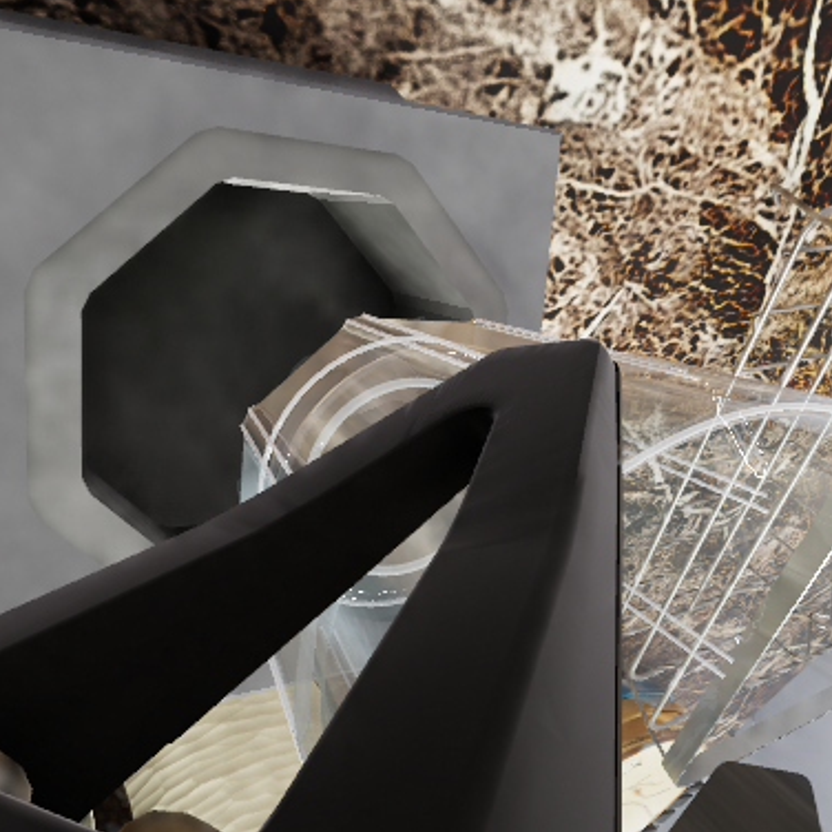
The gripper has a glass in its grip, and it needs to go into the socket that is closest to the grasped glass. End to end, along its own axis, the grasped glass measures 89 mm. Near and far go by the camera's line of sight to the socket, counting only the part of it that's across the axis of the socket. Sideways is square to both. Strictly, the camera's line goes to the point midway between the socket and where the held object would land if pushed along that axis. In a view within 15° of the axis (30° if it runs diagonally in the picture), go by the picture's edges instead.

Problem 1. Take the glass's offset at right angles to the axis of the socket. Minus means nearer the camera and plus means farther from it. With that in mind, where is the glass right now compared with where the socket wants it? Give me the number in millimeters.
+24.6 mm

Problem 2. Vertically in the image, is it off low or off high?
Low

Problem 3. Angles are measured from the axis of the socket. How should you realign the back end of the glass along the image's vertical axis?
Tilt it up

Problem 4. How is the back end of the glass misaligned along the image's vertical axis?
Tilted down
